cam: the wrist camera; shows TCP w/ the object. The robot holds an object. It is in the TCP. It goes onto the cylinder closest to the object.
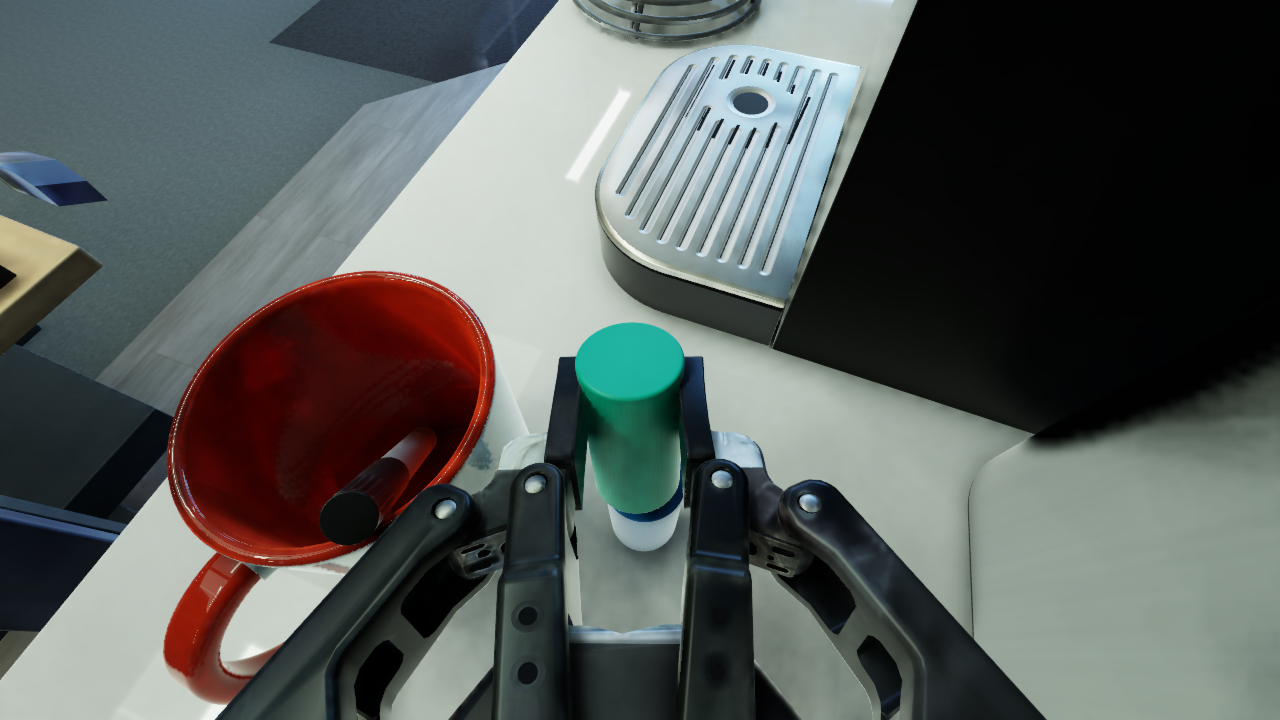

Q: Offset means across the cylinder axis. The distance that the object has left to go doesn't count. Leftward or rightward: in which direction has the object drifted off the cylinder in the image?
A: Leftward

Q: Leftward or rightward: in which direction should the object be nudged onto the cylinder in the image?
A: Rightward

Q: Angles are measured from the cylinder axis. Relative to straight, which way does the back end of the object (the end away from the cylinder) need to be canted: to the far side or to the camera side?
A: Camera side

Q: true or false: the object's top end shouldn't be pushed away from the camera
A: true

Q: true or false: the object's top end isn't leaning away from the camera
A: false
